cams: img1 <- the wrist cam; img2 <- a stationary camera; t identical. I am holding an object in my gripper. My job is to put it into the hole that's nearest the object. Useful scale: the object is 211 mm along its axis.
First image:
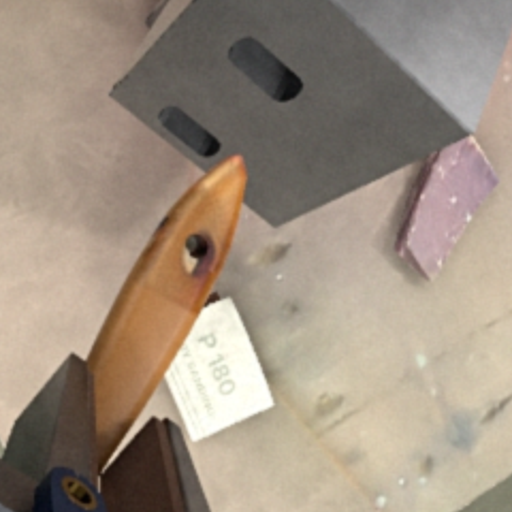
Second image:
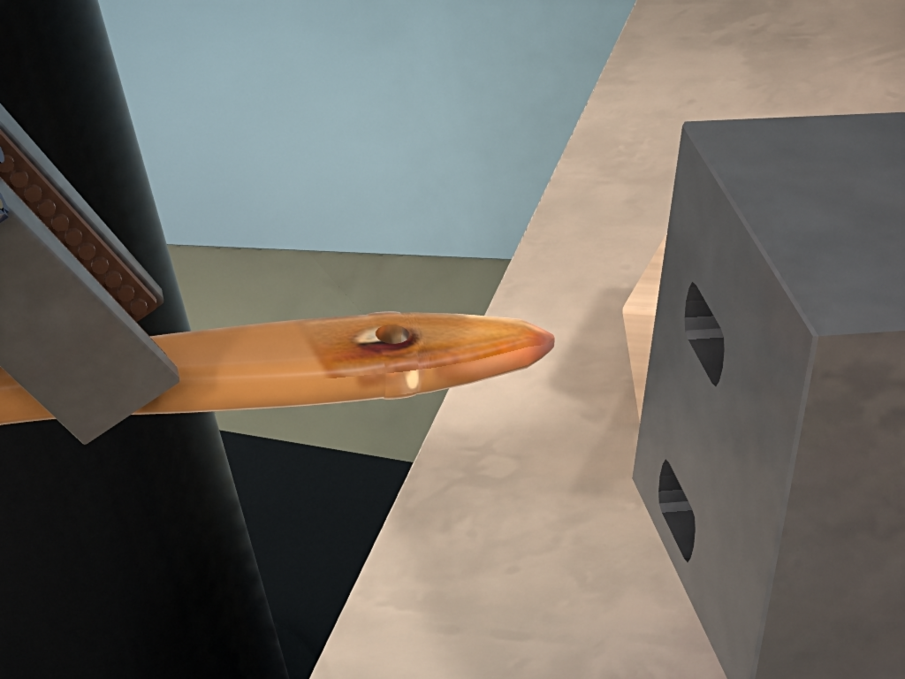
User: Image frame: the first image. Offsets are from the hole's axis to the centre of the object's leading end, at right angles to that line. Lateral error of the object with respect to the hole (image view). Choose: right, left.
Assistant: Right

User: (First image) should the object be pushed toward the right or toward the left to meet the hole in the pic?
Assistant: toward the left

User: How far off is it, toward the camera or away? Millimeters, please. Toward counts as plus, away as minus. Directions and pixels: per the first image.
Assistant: +2 mm

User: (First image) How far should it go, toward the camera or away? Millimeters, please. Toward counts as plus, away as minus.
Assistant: -2 mm
